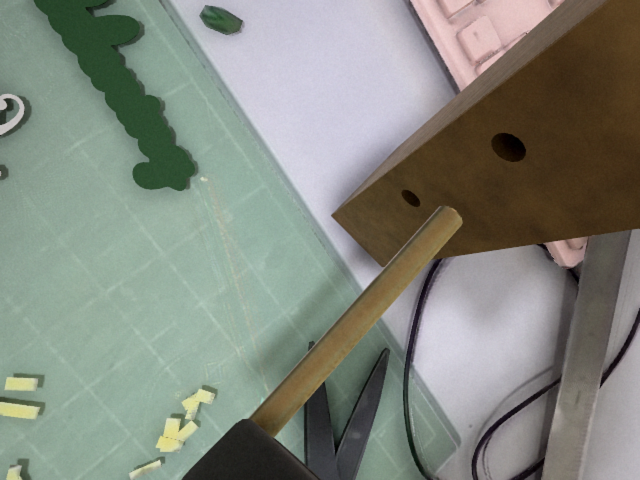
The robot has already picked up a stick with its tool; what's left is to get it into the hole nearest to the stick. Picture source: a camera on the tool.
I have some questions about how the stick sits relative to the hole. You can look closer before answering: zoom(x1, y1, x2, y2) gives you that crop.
zoom(310, 50, 540, 280)
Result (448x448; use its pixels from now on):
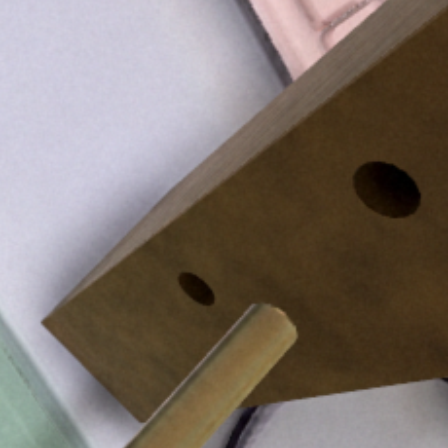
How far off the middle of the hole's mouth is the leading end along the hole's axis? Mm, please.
16.3 mm
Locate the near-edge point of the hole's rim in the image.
[403, 170]
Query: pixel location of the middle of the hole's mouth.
[385, 190]
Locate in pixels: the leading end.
[276, 319]
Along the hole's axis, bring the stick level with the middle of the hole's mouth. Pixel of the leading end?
[370, 211]
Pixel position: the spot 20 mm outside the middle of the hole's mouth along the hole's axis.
[264, 329]
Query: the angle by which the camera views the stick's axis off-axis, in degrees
65°
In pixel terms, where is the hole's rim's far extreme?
[369, 208]
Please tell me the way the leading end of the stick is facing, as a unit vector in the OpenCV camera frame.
[0.68, -0.71, 0.16]
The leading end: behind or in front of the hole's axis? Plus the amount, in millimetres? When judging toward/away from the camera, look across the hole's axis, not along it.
behind, 3.7 mm
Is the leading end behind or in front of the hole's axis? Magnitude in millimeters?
behind, 3.7 mm
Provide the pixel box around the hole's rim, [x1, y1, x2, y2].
[353, 161, 420, 217]
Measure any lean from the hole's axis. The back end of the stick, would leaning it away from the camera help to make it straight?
No
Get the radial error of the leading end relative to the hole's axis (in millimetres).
3.8 mm
